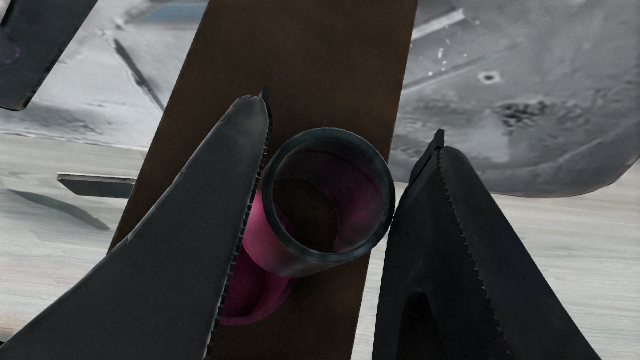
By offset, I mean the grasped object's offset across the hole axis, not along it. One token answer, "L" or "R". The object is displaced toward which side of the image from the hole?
R

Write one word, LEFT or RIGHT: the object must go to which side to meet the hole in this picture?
LEFT

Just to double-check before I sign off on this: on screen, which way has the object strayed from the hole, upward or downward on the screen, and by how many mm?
Upward, 5 mm

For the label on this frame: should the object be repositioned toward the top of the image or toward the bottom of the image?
Bottom

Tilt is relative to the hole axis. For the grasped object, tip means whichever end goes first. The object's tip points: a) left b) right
b

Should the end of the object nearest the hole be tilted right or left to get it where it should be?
left

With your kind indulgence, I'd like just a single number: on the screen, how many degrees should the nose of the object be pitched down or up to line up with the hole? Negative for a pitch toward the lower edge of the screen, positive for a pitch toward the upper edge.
-8°

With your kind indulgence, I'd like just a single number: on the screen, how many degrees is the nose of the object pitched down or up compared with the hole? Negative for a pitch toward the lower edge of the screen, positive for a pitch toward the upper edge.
+8°
